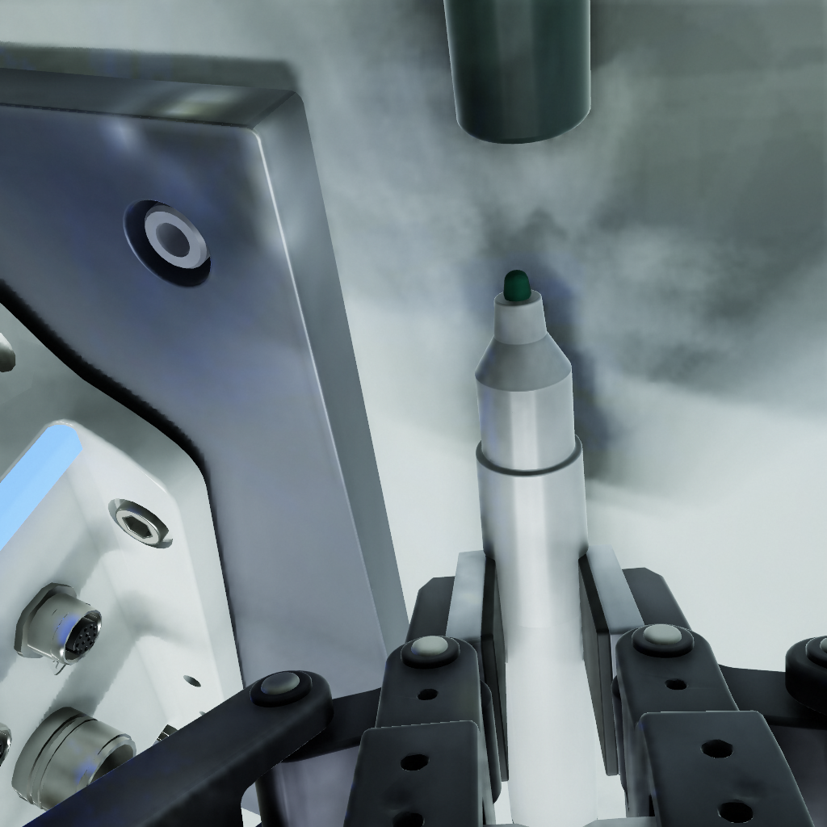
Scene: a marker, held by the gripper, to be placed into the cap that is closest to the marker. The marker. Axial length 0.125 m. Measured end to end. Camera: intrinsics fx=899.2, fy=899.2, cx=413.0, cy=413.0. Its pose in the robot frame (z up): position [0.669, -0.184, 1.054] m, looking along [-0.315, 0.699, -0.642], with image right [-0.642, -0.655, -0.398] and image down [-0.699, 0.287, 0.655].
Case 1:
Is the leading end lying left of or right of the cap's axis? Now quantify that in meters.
Left, 0.0024 m

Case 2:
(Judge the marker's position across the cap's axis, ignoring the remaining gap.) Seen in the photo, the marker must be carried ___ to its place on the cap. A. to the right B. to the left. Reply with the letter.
A

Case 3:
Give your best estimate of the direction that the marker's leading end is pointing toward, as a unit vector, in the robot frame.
[0.84, -0.50, -0.23]

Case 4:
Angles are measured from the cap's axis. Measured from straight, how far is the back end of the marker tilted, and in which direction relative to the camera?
14°, toward the camera

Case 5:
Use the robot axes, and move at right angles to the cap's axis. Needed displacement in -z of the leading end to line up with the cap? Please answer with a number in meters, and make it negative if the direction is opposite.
+0.0007
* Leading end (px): (515, 271)
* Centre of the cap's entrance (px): (523, 114)
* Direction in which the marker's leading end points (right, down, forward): [-0.12, -0.88, -0.47]
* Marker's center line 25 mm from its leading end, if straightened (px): (524, 397)
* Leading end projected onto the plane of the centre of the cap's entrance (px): (504, 115)
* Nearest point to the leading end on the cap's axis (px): (532, 270)
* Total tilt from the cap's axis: 14 degrees
